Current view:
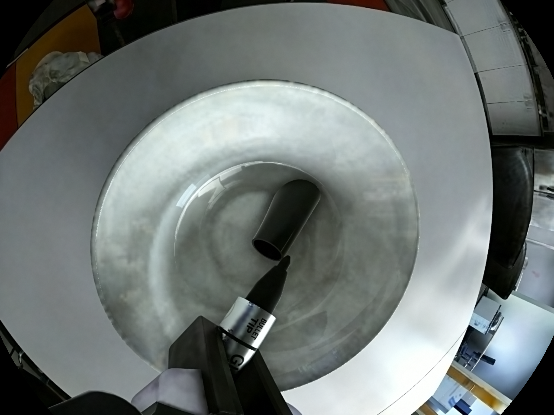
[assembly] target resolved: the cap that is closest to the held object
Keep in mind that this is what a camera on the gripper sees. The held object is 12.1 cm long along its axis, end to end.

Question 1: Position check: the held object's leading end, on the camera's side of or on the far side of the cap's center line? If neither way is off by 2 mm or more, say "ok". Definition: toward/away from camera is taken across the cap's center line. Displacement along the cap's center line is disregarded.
Camera's side
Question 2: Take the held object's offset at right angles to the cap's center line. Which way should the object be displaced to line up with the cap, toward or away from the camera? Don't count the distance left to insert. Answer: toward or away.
away
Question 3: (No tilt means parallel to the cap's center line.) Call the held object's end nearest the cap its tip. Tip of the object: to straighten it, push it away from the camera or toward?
Away
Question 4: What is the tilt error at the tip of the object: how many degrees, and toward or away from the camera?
4° toward the camera
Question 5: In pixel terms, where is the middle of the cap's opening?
[267, 250]
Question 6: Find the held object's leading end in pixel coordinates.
[289, 255]
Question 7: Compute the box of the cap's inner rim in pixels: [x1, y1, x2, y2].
[253, 239, 281, 259]
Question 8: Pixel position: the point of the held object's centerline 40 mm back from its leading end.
[232, 345]
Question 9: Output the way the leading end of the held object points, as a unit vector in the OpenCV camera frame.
[0.49, -0.70, 0.53]
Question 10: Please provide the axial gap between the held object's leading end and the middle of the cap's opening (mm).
0.9 mm
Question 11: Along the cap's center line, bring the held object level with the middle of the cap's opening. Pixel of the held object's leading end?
[290, 254]
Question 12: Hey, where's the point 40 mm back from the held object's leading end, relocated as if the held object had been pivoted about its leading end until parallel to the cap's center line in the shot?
[234, 347]
